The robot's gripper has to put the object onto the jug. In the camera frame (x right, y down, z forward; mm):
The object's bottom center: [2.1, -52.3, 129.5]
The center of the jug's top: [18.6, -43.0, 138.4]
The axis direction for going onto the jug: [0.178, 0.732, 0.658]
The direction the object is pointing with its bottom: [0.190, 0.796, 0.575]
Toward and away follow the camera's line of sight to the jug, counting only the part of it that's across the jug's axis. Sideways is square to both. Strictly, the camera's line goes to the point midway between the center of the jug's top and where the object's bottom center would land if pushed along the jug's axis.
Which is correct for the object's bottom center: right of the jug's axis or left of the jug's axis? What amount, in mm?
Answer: Left, 14 mm

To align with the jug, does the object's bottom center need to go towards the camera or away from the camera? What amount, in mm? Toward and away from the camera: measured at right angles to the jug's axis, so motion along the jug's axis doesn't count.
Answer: 0 mm

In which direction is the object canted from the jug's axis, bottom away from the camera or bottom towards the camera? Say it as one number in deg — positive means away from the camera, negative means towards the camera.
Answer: -6.0

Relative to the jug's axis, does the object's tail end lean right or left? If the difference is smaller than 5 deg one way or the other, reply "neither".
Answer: neither
